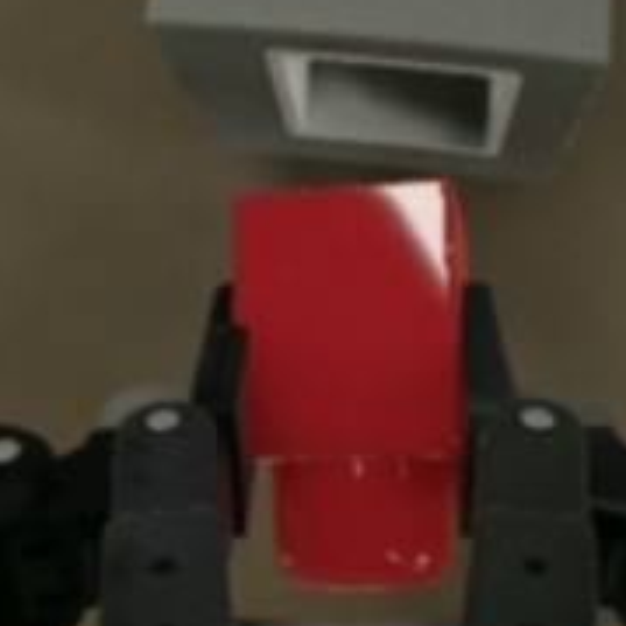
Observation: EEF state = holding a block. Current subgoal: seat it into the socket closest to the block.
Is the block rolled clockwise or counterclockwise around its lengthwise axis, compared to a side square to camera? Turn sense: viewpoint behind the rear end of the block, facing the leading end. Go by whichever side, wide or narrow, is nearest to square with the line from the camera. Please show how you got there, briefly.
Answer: Across its leading end, its midline runs from (259, 223) to (459, 209)
Square to the camera, that would run from (256, 218) to (459, 214)
So it's rolled about 9° counterclockwise
=> counterclockwise

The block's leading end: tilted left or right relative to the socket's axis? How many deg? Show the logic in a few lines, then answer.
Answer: Leading end at (358, 216)
50 mm back along its center line: (363, 539)
If it were straight, that would be at (318, 536)
The difference has a component of 45.1 px right
At about 6.64 px/mm, that's 45.1 / 6.64 = 6.8 mm
Its rear end leans asin(6.8 / 50) = 8° that way, so its leading end points left
=> 8 degrees left

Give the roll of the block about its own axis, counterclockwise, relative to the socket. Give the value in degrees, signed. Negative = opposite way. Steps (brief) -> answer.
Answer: Across its leading end, its midline runs from (259, 223) to (459, 209)
Matched to the socket, that would run from (257, 219) to (459, 213)
So it's rolled about 8° counterclockwise
=> 8

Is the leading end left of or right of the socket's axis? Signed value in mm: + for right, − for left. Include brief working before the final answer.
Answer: Leading end at (358, 216), socket at (393, 106)
Gap along the axis ≈ 18.1 mm
Pushed straight in, it lands at (370, 108)
Its miss has a component of 22.4 px left
Scale that way ≈ 6.25 px/mm
Offset = 22.4 / 6.25 = 3.6 mm
=> -3.6

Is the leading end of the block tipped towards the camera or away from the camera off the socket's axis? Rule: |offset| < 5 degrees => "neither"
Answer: neither

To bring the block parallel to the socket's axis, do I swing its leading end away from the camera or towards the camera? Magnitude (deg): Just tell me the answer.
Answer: 2 degrees towards

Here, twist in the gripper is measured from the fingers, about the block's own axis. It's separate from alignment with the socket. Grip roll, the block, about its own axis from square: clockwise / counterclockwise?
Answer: counterclockwise
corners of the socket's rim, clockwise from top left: (280, 56), (506, 77), (486, 150), (300, 131)
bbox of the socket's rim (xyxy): [280, 56, 506, 150]
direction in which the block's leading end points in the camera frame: [0.00, -0.99, 0.16]
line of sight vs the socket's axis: 69 degrees
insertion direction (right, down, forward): [0.13, -0.98, 0.12]
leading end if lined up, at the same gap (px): (381, 215)
